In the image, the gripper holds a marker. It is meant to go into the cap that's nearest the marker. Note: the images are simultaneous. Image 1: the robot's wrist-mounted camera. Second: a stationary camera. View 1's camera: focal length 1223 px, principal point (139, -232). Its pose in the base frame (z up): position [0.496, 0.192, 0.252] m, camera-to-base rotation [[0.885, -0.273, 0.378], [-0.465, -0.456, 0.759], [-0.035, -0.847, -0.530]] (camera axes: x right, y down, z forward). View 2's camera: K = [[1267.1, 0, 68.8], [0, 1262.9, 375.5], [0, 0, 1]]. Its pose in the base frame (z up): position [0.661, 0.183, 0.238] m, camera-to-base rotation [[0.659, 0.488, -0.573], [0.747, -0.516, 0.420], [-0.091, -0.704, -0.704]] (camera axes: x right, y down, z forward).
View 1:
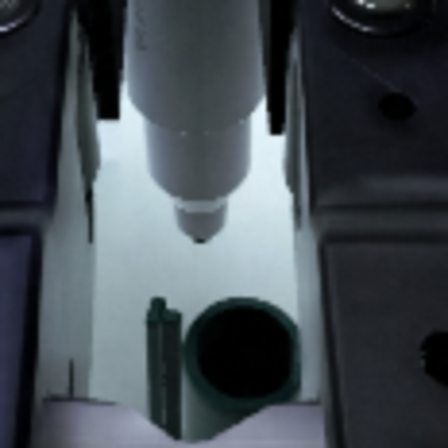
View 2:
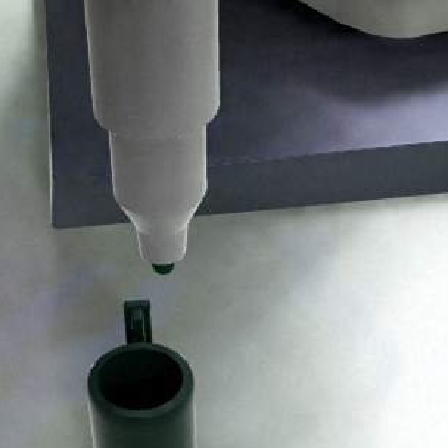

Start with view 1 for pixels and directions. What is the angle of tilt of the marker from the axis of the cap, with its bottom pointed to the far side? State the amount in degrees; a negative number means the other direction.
0

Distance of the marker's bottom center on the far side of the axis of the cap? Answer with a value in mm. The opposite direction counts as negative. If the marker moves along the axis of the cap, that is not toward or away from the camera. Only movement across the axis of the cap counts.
6.0

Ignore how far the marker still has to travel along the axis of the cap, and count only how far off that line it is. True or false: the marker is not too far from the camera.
False

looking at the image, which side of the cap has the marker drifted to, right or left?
left

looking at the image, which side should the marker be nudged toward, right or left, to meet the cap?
right
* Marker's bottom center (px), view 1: (201, 237)
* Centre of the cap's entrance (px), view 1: (245, 351)
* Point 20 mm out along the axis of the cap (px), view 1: (246, 260)
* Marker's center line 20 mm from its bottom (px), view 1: (198, 135)
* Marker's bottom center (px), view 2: (163, 271)
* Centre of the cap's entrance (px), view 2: (140, 379)
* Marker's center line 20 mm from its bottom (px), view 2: (158, 165)
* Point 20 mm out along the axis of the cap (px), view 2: (133, 286)
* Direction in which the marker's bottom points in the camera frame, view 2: [0.09, 0.71, 0.69]
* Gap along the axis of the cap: 16.5 mm
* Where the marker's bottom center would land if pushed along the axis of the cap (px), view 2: (167, 347)
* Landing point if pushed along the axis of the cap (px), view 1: (202, 310)
